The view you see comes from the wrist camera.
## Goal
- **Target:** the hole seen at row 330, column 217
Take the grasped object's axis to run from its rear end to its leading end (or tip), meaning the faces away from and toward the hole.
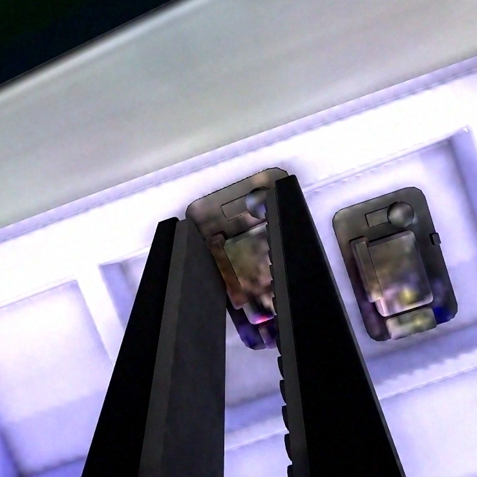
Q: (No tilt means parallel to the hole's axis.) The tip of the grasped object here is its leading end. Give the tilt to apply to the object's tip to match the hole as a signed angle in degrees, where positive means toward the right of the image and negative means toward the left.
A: -4°
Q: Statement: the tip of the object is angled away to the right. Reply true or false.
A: true
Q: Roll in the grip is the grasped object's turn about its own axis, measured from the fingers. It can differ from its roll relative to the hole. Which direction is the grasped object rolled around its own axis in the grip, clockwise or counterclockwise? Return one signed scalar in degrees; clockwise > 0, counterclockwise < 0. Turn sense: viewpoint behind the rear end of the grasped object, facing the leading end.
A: -4
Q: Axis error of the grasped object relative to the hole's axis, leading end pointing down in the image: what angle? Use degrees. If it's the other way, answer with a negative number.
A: -7
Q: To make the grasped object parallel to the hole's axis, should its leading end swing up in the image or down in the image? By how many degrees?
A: down, 7 deg
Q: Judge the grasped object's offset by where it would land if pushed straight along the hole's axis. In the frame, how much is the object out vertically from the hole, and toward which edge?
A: 20.7 mm, toward the top edge
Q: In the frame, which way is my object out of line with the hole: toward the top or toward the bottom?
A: top
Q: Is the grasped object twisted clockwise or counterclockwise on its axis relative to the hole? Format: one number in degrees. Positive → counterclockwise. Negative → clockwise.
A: 3
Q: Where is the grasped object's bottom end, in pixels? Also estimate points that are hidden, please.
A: (265, 261)
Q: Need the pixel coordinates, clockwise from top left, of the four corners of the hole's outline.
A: (97, 264), (264, 201), (337, 396), (174, 451)
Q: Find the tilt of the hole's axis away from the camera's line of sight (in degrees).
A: 17 deg
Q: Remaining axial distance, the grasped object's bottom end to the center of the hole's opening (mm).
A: 13.0 mm
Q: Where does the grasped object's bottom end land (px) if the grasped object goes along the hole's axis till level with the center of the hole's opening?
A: (265, 254)
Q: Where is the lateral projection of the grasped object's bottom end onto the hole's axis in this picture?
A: (212, 346)
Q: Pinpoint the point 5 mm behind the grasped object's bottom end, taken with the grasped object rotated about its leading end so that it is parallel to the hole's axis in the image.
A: (265, 265)
